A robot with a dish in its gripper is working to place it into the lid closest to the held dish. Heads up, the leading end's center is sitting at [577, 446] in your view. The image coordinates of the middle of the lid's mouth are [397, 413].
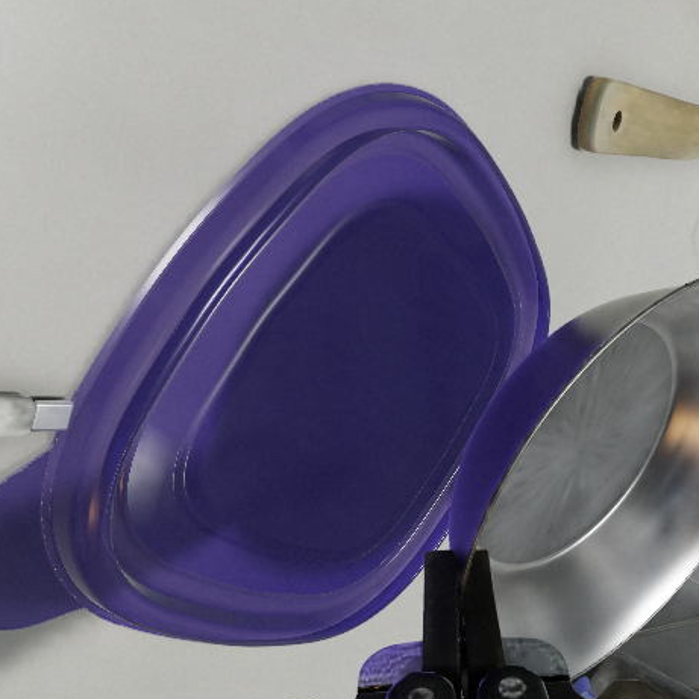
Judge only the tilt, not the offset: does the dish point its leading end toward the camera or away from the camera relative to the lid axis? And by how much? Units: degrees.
away, 10°

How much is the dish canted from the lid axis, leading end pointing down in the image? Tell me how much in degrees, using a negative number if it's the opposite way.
-9

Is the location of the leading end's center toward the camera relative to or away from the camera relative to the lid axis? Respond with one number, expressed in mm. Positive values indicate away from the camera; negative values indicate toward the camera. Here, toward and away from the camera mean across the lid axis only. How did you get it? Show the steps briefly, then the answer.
Leading end at [577, 446], lid at [397, 413]
Gap along the axis ≈ 54.5 mm
Pushed straight in, it lands at [442, 377]
Its miss has a component of 21.5 px away from the camera
Scale that way ≈ 1.71 px/mm
Offset = 21.5 / 1.71 = 12.6 mm
So: 12.6

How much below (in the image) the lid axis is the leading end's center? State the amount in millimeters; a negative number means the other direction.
-17.6

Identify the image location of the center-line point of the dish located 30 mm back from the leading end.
[655, 503]

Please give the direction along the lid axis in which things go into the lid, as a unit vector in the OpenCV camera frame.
[-0.79, -0.38, 0.48]

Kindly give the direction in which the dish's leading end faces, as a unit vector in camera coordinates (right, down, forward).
[-0.63, -0.45, 0.63]

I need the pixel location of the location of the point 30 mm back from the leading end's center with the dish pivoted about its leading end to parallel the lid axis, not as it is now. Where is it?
[668, 492]
